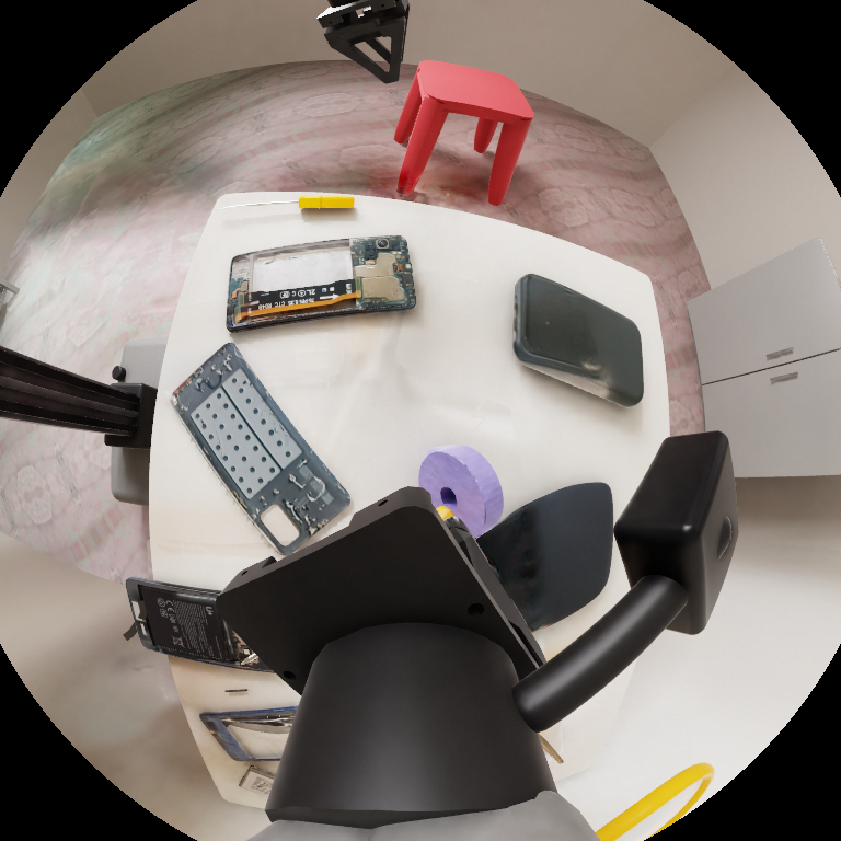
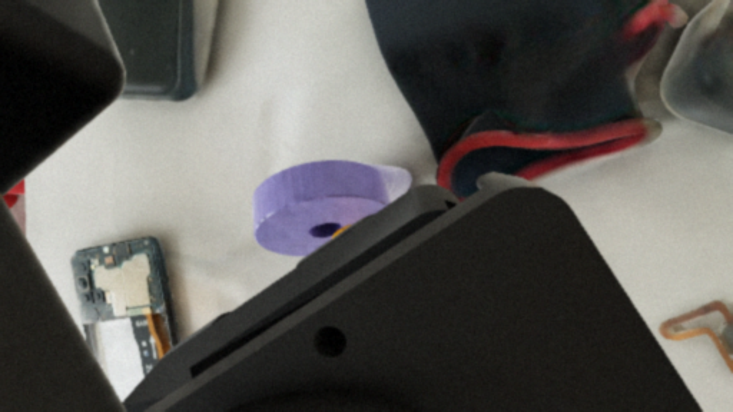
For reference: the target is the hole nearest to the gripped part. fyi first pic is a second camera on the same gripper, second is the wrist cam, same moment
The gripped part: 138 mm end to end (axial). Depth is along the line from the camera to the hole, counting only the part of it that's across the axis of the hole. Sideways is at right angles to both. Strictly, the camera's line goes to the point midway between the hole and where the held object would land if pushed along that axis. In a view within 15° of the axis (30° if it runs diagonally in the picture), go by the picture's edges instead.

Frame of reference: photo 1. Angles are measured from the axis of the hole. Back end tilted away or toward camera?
away
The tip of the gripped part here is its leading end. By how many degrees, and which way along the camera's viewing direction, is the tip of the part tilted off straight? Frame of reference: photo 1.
10° toward the camera
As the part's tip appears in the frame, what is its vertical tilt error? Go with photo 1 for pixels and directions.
Tip tilted up
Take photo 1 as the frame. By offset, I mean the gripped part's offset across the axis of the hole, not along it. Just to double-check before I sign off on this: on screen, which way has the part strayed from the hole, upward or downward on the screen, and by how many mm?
Downward, 7 mm
